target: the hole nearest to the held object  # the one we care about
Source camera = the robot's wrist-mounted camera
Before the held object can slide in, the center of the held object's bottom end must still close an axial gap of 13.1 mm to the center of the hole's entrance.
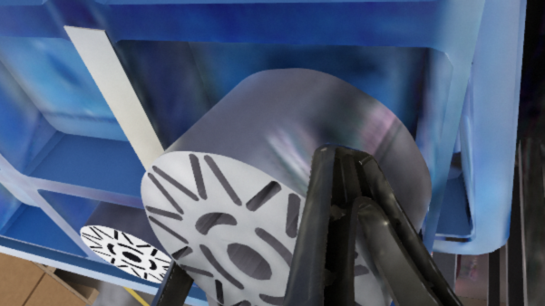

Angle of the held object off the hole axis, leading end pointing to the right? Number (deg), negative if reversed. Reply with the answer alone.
13
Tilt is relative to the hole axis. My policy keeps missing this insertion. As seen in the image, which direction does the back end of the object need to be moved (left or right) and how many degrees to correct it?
Right, 13 degrees
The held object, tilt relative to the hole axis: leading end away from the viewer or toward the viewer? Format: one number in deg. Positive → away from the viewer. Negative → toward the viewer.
6
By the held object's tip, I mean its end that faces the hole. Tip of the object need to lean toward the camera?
Yes
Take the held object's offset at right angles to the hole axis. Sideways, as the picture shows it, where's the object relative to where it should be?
Too far right
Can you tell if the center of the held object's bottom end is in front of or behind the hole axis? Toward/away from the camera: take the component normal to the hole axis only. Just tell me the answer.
in front
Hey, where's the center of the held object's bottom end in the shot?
(312, 170)
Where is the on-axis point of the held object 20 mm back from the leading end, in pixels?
(284, 211)
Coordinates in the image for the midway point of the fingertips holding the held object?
(255, 204)
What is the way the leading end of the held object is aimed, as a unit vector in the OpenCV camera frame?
[0.51, -0.60, 0.61]
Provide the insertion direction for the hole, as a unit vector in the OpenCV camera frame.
[0.32, -0.75, 0.57]
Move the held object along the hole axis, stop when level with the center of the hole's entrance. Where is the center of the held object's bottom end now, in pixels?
(322, 141)
